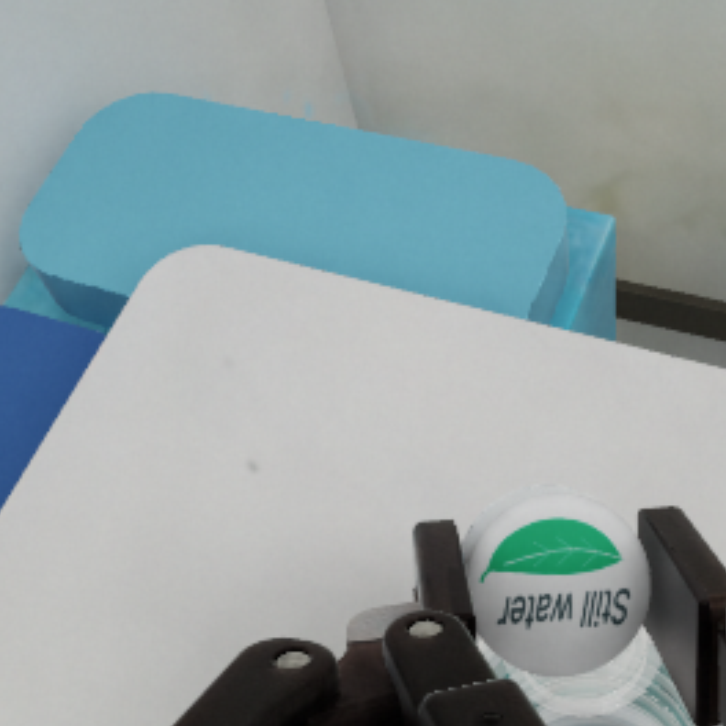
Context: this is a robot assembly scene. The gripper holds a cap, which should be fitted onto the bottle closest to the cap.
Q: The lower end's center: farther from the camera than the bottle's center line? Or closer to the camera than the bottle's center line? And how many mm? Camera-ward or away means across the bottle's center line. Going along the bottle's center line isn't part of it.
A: Farther, 2.2 mm
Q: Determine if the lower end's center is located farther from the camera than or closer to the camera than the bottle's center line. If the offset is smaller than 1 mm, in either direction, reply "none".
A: Farther
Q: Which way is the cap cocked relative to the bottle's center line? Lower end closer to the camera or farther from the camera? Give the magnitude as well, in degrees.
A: Farther, 30.9°
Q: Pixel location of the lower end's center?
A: [545, 574]
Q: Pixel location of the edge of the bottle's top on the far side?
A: [571, 541]
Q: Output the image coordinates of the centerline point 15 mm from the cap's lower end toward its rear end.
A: [558, 585]
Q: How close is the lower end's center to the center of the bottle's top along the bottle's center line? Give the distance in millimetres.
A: 10.0 mm
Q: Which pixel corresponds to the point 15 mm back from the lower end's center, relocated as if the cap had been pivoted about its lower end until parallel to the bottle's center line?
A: [541, 539]
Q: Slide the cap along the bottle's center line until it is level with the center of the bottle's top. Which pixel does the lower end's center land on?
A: [548, 595]
